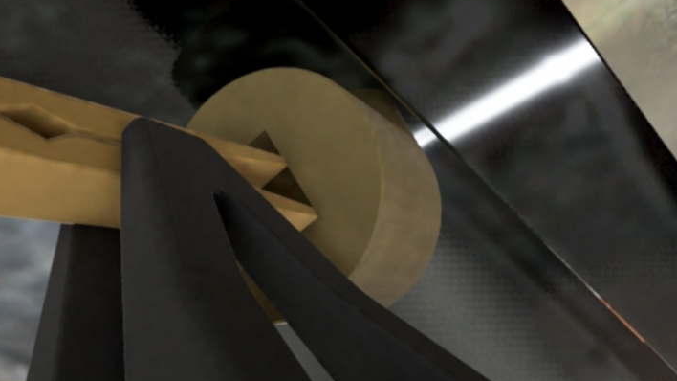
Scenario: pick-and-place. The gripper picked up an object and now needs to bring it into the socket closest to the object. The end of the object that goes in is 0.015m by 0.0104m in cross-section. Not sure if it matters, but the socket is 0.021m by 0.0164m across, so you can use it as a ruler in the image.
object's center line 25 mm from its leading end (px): (200, 185)
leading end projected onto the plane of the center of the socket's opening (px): (284, 202)
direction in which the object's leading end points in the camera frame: [0.57, 0.11, 0.81]
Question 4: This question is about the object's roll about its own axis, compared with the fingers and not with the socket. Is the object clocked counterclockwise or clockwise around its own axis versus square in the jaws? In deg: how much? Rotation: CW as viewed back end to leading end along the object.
1.2° clockwise
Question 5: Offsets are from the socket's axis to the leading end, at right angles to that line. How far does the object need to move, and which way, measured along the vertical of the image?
0.6 mm toward the top
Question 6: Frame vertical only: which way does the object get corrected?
Toward the top
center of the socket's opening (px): (259, 192)
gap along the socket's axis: 1.3 mm
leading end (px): (281, 201)
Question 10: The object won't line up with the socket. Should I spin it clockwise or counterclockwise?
Spin it 1.5° counterclockwise.
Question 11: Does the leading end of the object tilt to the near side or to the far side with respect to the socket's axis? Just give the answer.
near side
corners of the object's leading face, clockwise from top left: (247, 187), (282, 156), (318, 217), (279, 247)
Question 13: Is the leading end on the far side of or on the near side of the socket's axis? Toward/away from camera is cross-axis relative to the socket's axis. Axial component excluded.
near side
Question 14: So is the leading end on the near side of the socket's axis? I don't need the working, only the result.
yes
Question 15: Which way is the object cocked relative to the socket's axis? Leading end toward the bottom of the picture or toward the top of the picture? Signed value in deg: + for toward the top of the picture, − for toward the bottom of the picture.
2.1
